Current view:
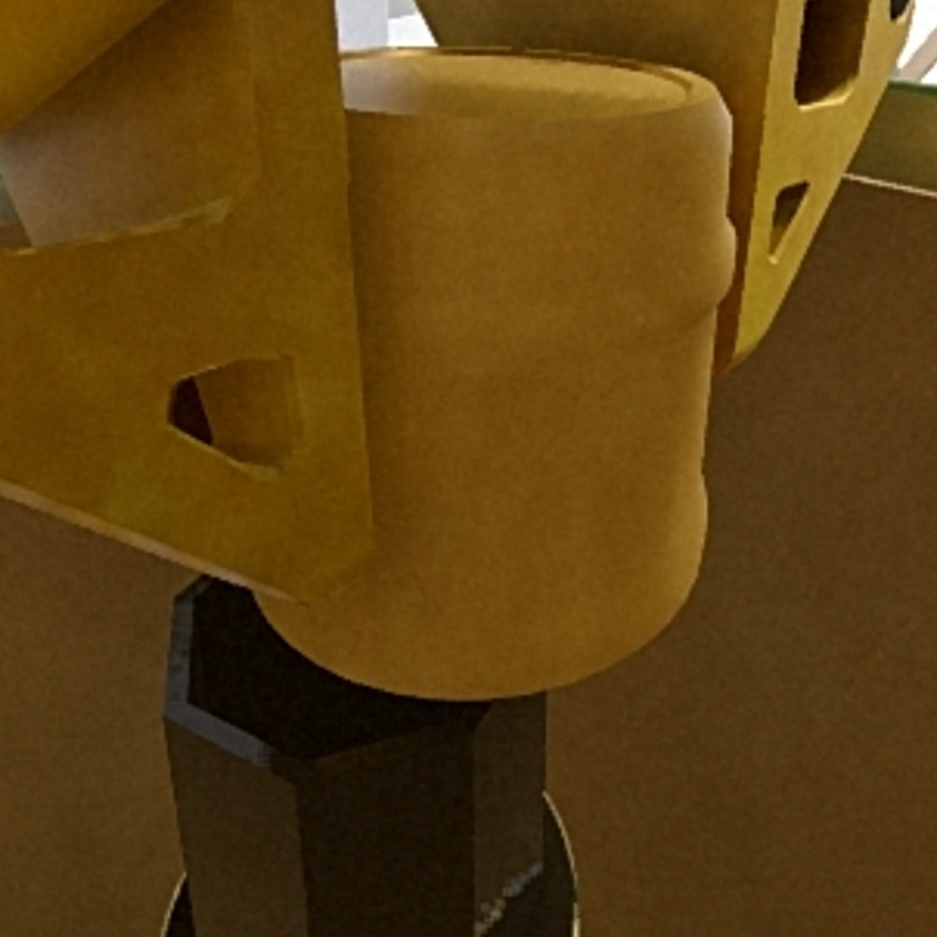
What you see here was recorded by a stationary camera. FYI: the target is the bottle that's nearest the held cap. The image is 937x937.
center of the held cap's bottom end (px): x=480, y=516
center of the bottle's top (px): x=360, y=605
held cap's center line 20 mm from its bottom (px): x=484, y=272
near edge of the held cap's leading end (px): x=504, y=699
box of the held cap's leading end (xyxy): [245, 404, 702, 701]
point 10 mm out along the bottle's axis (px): x=354, y=492
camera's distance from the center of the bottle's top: 7.4 cm
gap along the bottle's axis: 6.1 mm
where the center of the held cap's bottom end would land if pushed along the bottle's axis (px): x=480, y=581
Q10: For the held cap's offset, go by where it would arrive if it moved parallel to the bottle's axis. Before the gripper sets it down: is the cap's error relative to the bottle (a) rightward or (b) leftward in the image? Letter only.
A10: a
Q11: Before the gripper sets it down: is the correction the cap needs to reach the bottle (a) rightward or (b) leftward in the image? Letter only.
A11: b
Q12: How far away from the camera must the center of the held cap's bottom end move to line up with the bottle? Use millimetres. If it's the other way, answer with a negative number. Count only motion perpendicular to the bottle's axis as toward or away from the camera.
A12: -1.1
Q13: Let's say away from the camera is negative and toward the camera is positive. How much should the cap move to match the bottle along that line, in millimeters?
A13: +1.1 mm
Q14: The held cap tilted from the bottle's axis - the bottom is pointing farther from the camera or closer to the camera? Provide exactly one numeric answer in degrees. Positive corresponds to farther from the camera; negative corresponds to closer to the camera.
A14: -1
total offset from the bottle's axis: 9.2 mm
